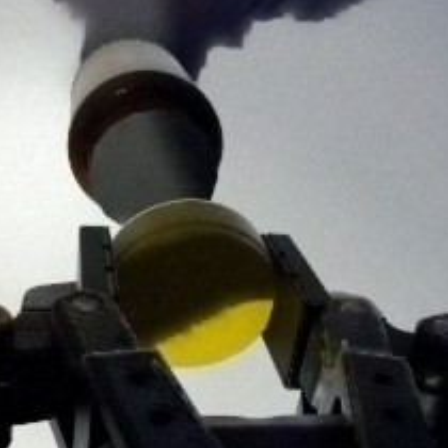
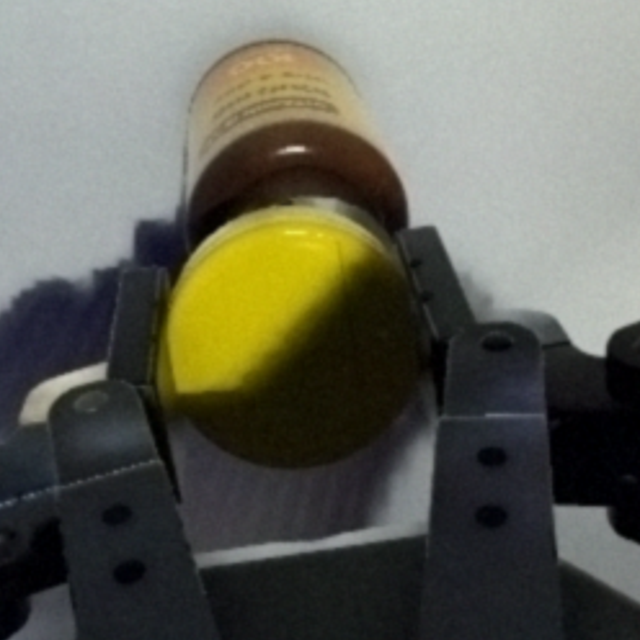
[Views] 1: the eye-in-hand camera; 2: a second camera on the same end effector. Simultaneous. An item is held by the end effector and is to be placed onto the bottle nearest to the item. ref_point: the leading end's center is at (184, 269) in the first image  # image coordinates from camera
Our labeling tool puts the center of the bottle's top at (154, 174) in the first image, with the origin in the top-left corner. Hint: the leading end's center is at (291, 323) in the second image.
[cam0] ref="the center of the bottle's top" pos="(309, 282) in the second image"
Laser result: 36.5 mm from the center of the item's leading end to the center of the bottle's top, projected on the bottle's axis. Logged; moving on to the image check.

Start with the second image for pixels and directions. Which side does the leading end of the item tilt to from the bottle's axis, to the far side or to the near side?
Far side
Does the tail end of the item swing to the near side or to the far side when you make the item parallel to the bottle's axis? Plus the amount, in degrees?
12° to the far side
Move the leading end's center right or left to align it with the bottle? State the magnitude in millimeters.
4.6 mm right
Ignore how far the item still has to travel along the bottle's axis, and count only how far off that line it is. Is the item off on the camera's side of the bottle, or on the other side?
the camera's side
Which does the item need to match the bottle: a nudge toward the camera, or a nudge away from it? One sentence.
It needs a nudge away from the camera.
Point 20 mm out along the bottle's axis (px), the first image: (161, 199)
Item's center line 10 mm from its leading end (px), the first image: (190, 296)
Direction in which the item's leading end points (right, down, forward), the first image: [0.03, -0.60, 0.80]
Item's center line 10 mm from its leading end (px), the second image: (293, 342)
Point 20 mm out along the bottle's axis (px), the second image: (319, 330)
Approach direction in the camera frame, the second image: [-0.10, -0.40, 0.91]
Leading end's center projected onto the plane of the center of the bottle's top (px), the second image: (277, 234)
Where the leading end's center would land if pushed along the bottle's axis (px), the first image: (167, 212)
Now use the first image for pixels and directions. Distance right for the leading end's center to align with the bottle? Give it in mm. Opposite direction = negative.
-0.5
